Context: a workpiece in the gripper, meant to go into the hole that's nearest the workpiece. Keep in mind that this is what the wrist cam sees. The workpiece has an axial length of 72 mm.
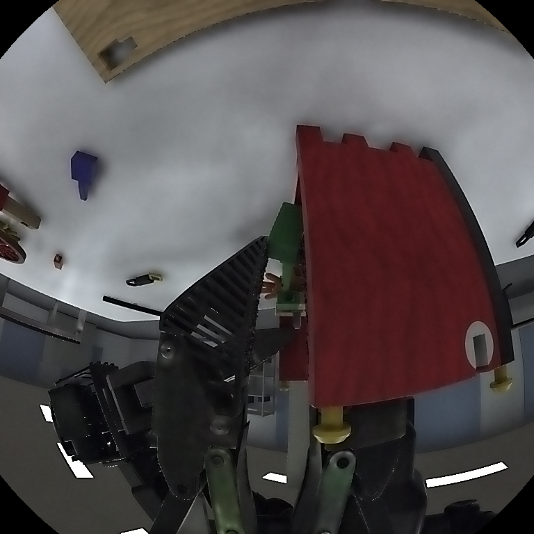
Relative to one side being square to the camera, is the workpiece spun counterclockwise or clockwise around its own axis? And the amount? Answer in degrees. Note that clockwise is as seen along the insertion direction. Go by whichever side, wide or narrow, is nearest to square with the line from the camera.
Can't tell exactly from this view: somewhere between 19 degrees clockwise and 14 degrees counterclockwise. A closer look or another angle would help.
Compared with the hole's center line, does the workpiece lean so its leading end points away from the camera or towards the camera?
towards
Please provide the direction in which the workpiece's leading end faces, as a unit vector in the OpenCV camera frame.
[0.01, 0.52, 0.85]
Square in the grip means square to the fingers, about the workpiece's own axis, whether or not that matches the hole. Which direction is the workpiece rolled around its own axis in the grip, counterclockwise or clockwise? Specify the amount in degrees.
Unclear from this view: probably between 23 degrees clockwise and 10 degrees counterclockwise. I'd look again from closer, or from another side.
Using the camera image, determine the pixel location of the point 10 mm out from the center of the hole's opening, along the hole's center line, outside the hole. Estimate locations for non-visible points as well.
(291, 292)
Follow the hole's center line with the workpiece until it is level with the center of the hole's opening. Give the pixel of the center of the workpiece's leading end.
(285, 290)
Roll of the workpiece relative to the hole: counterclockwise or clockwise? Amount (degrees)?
Hard to tell from this view: somewhere between 28 degrees clockwise and 6 degrees counterclockwise. I'd look again from closer, or from another side.
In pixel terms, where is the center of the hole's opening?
(290, 297)
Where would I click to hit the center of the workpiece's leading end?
(285, 288)
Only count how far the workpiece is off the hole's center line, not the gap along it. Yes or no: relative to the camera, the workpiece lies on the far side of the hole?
Yes
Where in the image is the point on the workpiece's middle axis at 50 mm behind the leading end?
(291, 243)
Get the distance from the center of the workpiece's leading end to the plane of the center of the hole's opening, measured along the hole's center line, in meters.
0.0021 m
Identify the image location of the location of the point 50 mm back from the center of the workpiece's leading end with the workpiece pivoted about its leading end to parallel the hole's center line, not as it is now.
(292, 250)
